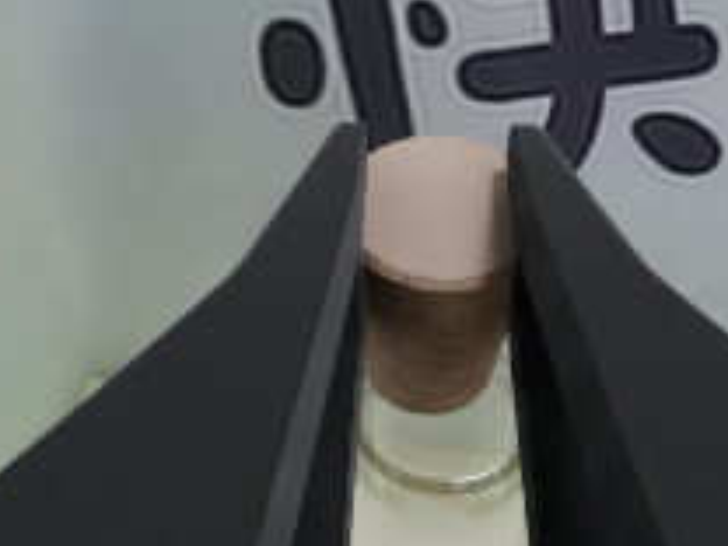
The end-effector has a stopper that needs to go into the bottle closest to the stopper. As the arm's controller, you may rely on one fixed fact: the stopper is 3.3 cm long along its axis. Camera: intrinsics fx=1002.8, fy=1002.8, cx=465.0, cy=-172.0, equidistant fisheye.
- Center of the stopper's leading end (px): (427, 364)
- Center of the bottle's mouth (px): (445, 408)
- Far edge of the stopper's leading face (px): (431, 314)
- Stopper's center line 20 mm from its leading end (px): (436, 276)
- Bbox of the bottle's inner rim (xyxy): [367, 347, 523, 473]
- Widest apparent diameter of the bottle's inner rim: 155 px
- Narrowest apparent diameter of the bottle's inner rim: 124 px
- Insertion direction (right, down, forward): [-0.05, 0.90, 0.43]
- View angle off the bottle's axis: 31 degrees
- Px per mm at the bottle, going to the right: 7.1
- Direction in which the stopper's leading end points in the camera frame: [-0.07, 0.89, 0.45]
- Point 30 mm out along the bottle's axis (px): (455, 283)
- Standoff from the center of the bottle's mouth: 14 mm
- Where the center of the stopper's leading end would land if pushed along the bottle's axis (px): (425, 415)
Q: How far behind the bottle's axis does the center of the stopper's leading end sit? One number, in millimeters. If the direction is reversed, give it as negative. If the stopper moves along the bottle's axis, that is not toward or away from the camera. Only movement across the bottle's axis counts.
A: -1
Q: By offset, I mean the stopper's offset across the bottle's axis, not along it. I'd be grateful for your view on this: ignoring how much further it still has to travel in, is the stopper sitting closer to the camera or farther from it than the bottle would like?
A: closer
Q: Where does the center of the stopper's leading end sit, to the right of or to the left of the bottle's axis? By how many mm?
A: 3 mm left
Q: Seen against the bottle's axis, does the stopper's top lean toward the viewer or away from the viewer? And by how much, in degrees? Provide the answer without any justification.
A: 1 degree toward
